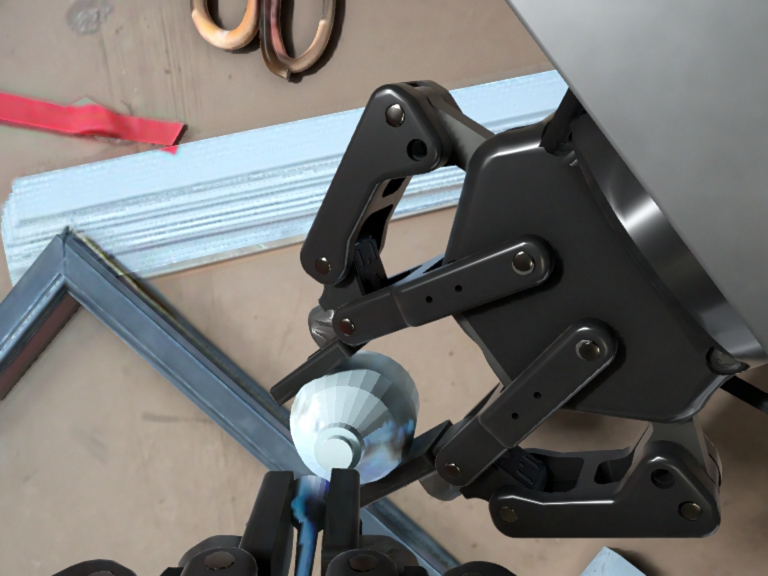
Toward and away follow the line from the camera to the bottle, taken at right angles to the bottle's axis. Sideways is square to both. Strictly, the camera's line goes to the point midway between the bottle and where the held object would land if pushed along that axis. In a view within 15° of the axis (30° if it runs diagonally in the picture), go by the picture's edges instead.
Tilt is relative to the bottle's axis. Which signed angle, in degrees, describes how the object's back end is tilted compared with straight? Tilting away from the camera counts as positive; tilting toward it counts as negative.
+21°
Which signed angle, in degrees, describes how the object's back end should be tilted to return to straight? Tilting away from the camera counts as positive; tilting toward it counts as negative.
-21°
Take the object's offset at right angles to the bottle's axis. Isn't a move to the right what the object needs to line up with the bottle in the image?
Yes
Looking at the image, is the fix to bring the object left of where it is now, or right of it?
The fix is to bring it right.
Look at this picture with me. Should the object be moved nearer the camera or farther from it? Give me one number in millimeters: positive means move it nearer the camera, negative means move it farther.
+6.7 mm
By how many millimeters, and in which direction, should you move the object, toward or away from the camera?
6.7 mm toward the camera
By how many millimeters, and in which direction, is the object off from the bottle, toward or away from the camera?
6.7 mm away from the camera
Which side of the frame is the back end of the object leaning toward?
Right
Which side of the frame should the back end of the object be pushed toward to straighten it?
Left
